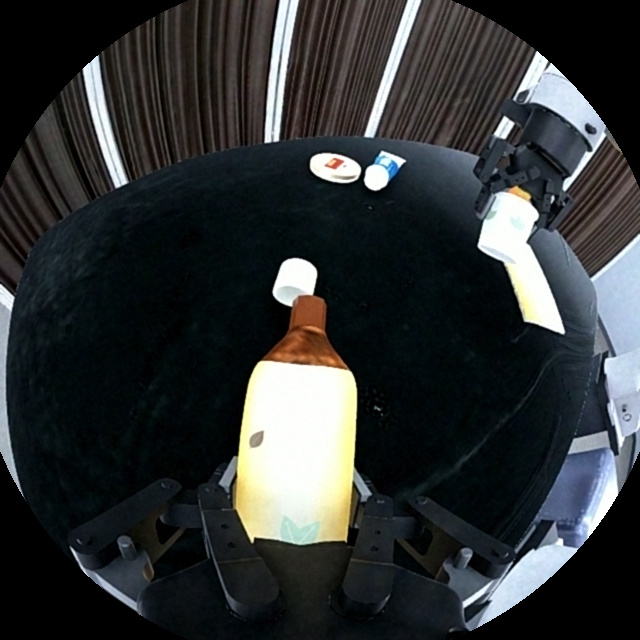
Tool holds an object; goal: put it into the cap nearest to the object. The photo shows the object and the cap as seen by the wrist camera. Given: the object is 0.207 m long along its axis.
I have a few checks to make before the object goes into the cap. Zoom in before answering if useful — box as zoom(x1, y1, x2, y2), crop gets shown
zoom(210, 260, 390, 440)
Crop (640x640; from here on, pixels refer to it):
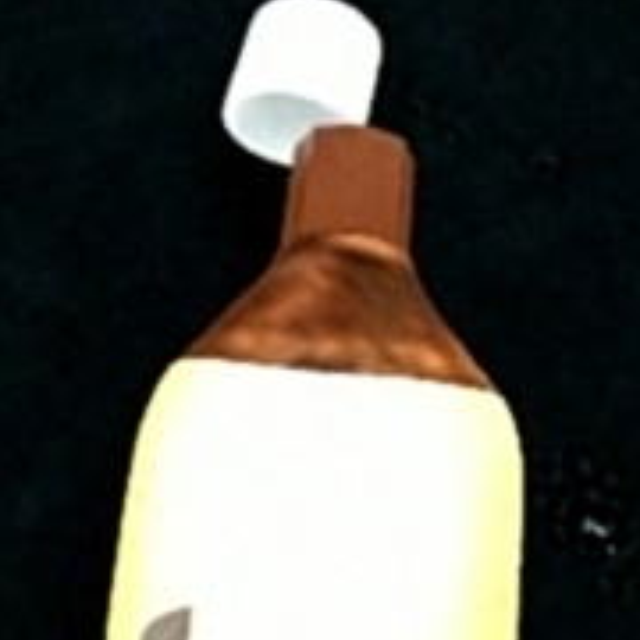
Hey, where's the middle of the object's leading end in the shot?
x=354, y=154
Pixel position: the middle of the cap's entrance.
x=291, y=129
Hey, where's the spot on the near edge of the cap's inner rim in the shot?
x=297, y=94
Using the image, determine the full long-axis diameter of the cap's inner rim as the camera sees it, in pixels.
120 px
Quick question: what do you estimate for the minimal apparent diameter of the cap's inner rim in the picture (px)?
64 px
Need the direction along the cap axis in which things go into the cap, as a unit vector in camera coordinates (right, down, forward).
[0.16, -0.86, 0.48]
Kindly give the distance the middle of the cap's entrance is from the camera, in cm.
17.5 cm
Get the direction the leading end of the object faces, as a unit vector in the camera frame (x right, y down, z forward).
[0.07, -0.90, 0.43]
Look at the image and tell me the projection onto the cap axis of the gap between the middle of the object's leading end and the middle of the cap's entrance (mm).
7.0 mm
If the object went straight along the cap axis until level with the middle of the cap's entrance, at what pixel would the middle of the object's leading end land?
x=361, y=124
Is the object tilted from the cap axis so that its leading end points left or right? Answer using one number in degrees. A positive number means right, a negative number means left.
-5.8
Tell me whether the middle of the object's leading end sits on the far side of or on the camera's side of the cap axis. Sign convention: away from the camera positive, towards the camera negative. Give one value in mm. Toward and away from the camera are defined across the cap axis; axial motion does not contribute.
-7.6
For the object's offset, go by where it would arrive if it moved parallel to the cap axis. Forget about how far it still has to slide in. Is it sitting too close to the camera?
Yes
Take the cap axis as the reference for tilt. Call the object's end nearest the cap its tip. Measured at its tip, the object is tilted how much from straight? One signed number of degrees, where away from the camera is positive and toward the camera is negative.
-2.4°
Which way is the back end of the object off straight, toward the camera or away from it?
Away from the camera, by 2.4°.
